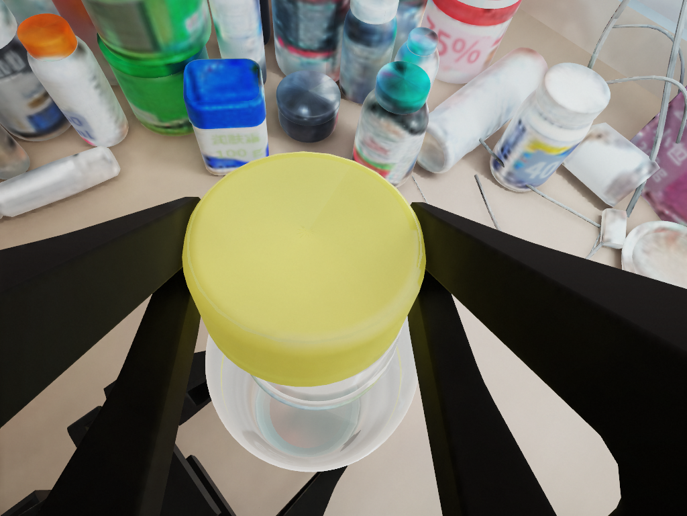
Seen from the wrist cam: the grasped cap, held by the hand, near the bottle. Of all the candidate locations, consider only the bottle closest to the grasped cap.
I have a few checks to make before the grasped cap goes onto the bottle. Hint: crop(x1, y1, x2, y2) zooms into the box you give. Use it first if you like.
crop(90, 160, 420, 490)
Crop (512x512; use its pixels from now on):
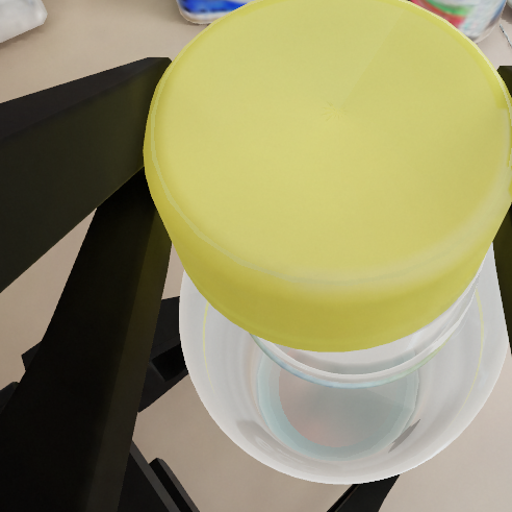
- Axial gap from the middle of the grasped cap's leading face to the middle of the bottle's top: 4 mm
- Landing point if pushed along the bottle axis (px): x=335, y=206
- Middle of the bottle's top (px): x=360, y=207
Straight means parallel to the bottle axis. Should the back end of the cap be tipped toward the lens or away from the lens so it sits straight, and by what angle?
Toward the lens, 8°
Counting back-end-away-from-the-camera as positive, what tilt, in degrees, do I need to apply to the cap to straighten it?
-8 degrees
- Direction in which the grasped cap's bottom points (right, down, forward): [-0.09, 0.55, 0.83]
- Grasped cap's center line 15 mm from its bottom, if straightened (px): x=335, y=146
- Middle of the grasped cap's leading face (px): x=335, y=195
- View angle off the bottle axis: 20 deg
